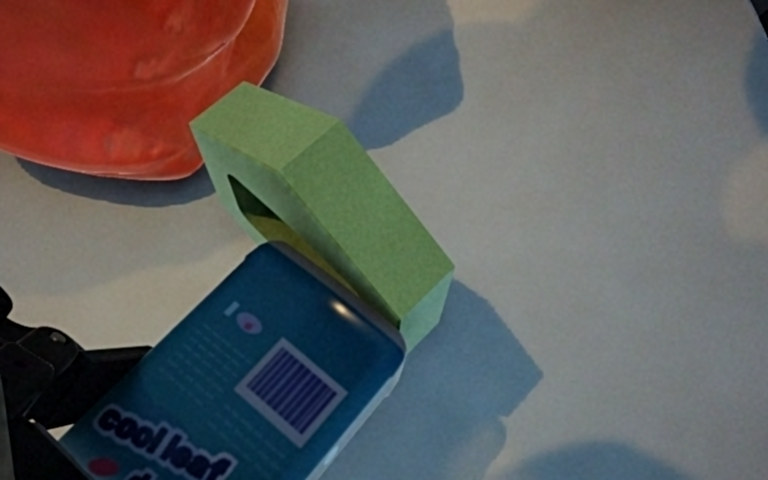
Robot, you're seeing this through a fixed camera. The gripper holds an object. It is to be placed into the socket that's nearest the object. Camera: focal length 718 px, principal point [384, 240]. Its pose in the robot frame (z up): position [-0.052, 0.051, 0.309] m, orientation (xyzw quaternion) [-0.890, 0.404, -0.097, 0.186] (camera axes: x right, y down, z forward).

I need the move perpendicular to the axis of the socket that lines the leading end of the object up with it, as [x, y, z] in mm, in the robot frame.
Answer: [1.5, 26.8, -10.6]
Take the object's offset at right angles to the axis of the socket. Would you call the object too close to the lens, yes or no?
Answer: Yes
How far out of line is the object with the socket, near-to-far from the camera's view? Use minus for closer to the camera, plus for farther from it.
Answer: -18.3 mm
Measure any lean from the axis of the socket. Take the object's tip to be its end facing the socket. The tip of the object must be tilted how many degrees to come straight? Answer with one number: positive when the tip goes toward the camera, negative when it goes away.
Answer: +6°
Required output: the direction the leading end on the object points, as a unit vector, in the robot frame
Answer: [1.00, 0.03, -0.07]
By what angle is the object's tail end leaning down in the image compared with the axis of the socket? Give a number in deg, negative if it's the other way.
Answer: 4
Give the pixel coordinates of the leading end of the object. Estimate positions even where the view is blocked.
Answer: [341, 301]
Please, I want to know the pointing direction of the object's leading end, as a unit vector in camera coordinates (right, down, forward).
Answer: [0.63, -0.67, 0.40]
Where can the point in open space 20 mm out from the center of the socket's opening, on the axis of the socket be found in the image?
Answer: [252, 290]
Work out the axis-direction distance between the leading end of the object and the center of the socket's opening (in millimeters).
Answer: 3.7
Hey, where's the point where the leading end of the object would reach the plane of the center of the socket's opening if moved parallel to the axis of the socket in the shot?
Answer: [349, 293]
